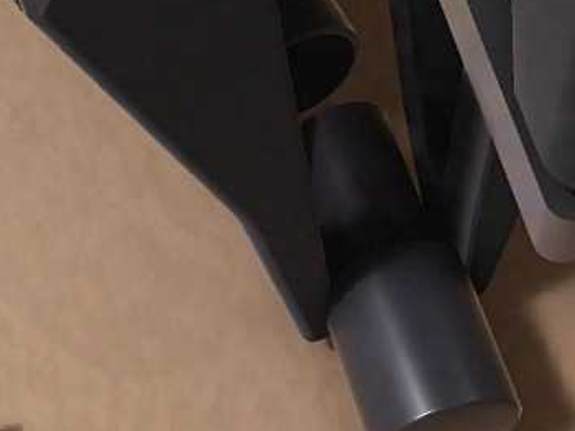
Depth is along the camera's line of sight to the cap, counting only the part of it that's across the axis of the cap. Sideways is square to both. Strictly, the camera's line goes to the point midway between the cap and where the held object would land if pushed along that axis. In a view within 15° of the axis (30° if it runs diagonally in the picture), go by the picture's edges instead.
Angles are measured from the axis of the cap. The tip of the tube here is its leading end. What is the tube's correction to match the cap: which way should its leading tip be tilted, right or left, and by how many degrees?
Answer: Left, 8.8 degrees
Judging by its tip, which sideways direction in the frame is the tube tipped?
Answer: Right
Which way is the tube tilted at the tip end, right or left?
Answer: Right
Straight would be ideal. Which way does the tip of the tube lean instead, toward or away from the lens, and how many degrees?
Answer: Away from the lens, 4.6°
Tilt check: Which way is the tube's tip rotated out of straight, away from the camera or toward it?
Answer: The tip is rotated 4.6° away from the camera.
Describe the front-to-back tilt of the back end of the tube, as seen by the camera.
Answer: Leaning toward the camera
